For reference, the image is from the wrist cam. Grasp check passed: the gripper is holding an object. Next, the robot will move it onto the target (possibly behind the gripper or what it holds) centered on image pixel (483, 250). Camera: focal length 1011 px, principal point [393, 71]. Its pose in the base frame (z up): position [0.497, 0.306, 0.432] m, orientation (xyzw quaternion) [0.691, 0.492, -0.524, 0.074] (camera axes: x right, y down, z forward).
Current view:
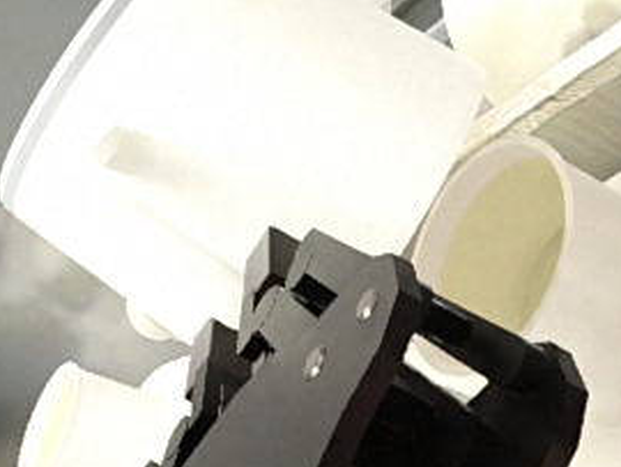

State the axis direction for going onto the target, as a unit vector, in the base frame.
[0.00, 0.00, -1.00]
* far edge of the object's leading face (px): [351, 227]
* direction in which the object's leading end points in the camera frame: [0.83, 0.55, 0.07]
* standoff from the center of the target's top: 29 mm
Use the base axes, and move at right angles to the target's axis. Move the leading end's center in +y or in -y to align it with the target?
+y
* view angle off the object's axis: 82 degrees
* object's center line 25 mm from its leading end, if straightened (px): [287, 191]
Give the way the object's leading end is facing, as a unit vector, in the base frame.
[0.34, 0.18, -0.92]
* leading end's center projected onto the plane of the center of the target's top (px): [469, 269]
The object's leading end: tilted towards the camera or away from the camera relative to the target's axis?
towards
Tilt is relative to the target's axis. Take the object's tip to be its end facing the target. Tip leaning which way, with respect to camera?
Toward the camera.
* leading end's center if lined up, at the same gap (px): [391, 209]
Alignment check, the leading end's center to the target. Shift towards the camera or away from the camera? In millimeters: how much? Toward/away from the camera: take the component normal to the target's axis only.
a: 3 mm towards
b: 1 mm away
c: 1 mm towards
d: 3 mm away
a
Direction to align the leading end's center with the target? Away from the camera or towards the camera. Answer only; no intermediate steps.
towards
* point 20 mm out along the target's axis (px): [419, 222]
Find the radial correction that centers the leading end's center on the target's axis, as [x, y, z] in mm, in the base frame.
[-2.8, 5.4, 0.0]
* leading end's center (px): [376, 229]
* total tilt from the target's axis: 23 degrees
